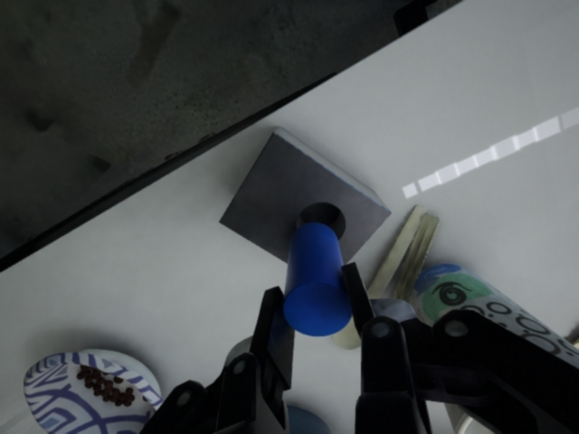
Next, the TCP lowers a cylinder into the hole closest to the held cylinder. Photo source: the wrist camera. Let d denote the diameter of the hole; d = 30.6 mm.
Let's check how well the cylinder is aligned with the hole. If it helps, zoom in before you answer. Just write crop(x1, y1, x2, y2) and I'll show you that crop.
crop(240, 170, 410, 340)
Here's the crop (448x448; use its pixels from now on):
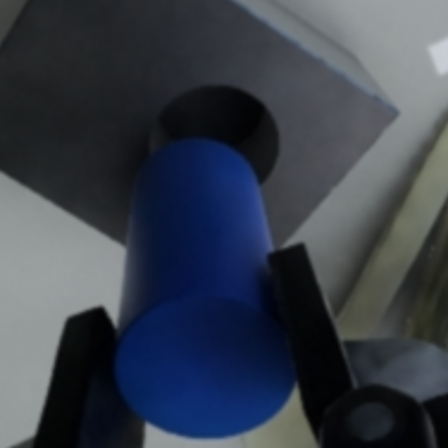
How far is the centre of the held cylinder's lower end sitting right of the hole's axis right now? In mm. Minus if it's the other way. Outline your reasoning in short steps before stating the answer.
Leading end at (195, 194), hole at (214, 146)
Gap along the axis ≈ 3.6 mm
Pushed straight in, it lands at (195, 187)
Its miss has a component of 21.6 px left
Scale that way ≈ 4.21 px/mm
Offset = 21.6 / 4.21 = 5.1 mm
=> -5.1
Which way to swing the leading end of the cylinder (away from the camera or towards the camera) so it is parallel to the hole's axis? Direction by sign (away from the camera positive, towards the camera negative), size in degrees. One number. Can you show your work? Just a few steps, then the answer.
Leading end at (195, 194)
50 mm back along its center line: (202, 334)
If it were straight, that would be at (199, 328)
The difference has a component of 6.0 px away from the camera
At about 4.79 px/mm, that's 6.0 / 4.79 = 1.3 mm
Its back end leans asin(1.3 / 50) = 1° that way, so its leading end points towards the camera
=> 1
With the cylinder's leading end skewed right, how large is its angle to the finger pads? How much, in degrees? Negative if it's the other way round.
1
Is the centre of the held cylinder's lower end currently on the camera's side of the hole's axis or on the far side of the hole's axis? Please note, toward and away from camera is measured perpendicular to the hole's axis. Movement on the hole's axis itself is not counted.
Far side
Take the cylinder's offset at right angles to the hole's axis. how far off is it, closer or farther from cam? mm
farther, 10.6 mm
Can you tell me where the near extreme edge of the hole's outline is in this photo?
(210, 85)
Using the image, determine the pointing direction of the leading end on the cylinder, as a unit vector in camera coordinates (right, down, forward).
[0.06, -0.39, 0.92]
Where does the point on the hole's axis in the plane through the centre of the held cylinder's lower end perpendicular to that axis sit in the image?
(214, 152)
